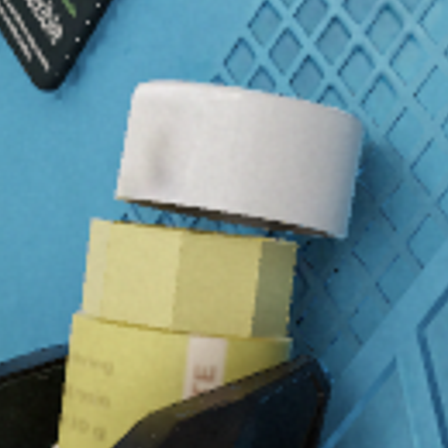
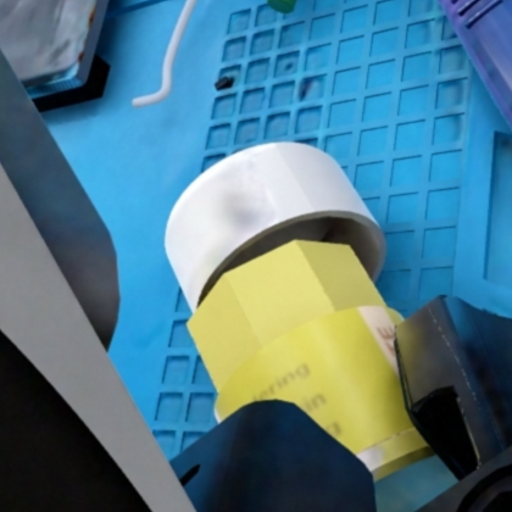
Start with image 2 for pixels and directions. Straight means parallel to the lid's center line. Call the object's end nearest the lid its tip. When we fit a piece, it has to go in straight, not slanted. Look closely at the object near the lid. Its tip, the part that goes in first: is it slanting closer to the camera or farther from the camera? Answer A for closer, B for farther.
A
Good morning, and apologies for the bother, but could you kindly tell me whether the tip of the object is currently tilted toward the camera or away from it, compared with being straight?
Toward
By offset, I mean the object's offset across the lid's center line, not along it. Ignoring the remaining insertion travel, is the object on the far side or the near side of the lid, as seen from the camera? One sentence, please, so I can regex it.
It is on the near side.
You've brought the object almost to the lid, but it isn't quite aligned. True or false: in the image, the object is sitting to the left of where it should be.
True
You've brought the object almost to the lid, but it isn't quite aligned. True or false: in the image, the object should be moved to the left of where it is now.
False
